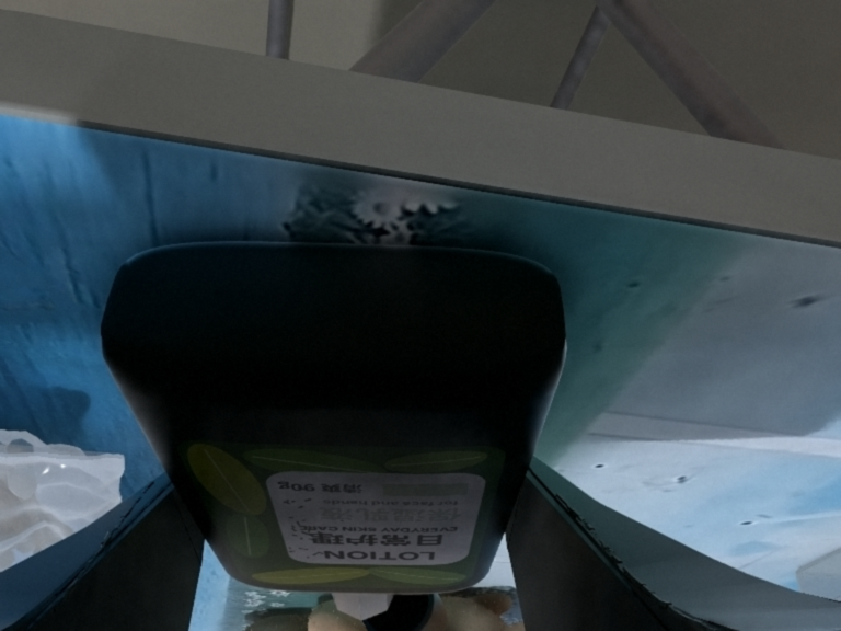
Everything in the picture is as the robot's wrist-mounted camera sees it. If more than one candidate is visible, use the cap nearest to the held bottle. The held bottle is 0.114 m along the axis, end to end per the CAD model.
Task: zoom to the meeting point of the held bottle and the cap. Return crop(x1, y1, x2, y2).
crop(170, 351, 450, 631)
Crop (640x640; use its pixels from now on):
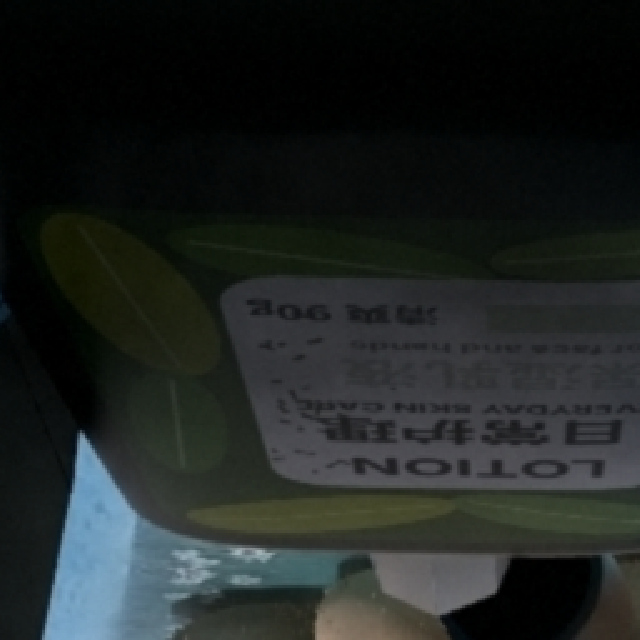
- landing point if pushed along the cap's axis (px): (496, 596)
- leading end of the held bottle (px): (441, 534)
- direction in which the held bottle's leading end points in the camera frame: [-0.03, 0.58, 0.81]
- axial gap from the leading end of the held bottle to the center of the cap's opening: 27.3 mm
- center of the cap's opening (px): (516, 570)
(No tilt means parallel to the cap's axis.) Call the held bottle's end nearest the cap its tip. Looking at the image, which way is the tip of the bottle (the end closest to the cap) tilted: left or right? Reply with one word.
left
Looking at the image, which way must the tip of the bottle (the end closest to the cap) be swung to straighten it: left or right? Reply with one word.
right
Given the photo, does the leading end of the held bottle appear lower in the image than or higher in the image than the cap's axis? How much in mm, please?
lower, 2.8 mm
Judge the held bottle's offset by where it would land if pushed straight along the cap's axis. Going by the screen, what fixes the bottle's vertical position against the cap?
Bring it higher
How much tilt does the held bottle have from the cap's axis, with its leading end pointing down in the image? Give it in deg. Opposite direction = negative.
1.6
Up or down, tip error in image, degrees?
Down 1.6°
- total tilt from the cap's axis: 12.0°
